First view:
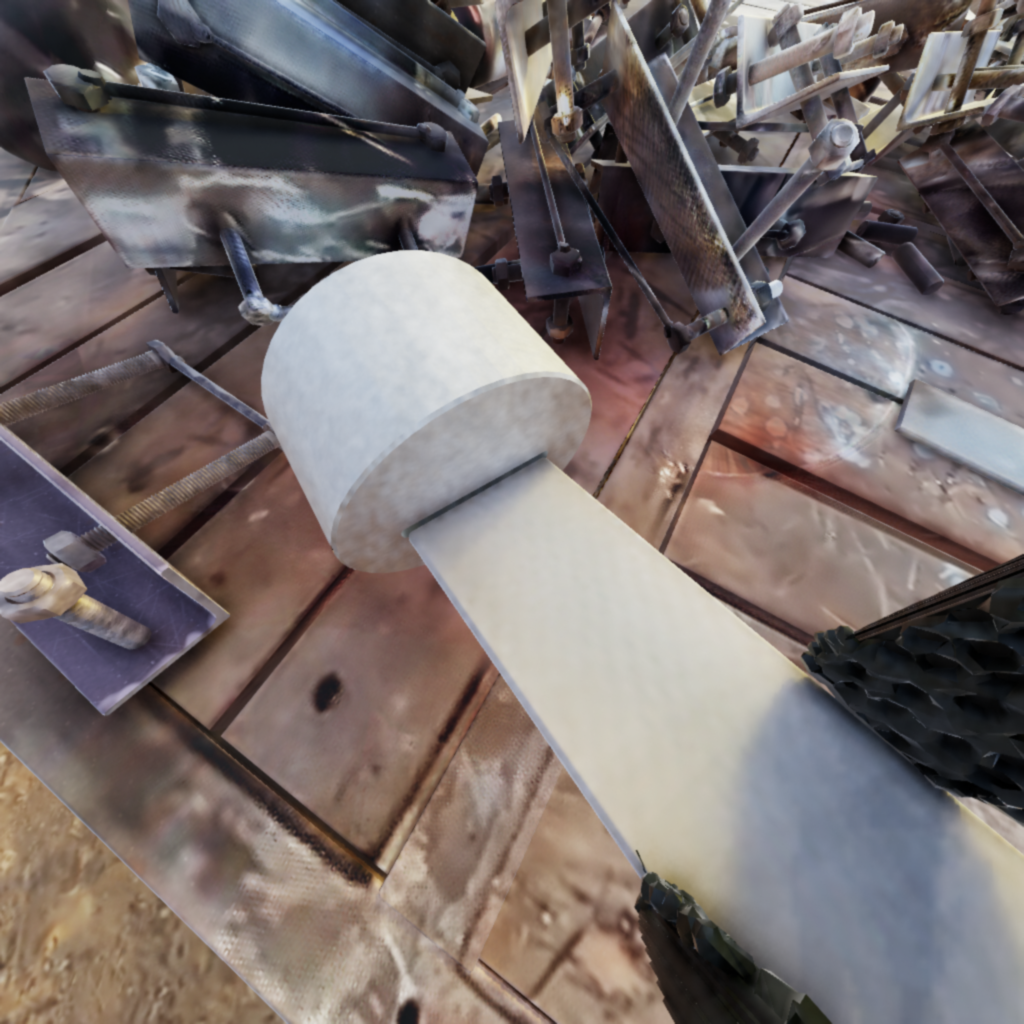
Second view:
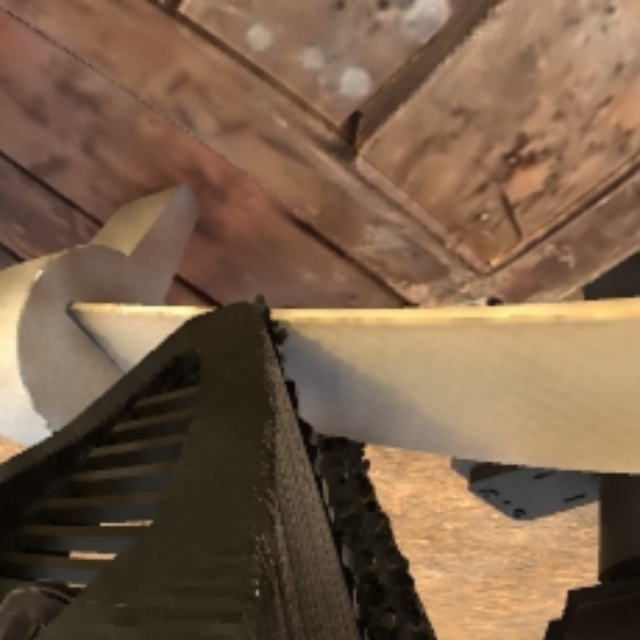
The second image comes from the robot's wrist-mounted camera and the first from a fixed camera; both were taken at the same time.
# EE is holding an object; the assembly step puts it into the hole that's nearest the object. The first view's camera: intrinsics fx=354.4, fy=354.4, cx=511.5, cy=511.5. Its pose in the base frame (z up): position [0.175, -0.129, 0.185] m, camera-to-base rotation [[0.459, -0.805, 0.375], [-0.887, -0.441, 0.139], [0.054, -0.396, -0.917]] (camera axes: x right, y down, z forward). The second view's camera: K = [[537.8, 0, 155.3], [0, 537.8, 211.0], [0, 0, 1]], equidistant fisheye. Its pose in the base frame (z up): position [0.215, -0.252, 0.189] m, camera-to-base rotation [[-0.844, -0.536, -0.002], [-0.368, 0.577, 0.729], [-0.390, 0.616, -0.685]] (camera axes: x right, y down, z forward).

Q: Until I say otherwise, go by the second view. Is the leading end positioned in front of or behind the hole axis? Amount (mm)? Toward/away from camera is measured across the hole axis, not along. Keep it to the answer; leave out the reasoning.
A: In front, 0.5 mm
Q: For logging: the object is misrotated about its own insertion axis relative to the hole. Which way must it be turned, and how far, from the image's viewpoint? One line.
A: counterclockwise 5 degrees
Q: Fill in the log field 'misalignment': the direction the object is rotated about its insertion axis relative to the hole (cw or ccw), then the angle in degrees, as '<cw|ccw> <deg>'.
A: cw 5
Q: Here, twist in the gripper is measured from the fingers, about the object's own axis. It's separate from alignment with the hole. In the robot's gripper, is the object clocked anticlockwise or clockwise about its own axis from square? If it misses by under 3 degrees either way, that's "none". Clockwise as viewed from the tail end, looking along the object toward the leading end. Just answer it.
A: none
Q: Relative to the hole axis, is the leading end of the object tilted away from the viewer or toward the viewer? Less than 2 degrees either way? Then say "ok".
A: Away
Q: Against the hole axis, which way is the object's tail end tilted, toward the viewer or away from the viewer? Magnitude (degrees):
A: Toward, 13 degrees
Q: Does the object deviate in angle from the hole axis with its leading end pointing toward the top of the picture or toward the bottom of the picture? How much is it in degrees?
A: Up, 8 degrees
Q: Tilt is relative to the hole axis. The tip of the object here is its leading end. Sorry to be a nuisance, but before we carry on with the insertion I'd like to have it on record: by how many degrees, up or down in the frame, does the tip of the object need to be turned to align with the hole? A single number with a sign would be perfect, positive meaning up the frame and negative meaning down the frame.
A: -8°
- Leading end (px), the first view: (481, 495)
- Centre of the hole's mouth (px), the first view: (479, 492)
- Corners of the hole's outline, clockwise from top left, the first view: (399, 532), (548, 448), (546, 459), (404, 539)
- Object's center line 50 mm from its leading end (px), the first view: (665, 691)
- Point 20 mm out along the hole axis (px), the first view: (529, 565)
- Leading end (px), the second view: (109, 349)
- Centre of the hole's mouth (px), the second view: (108, 348)
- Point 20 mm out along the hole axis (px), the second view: (157, 343)
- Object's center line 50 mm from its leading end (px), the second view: (224, 369)
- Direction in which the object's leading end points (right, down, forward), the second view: [-0.57, 0.12, 0.81]
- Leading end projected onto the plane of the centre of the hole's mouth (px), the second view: (107, 349)
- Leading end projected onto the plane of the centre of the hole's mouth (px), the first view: (479, 491)
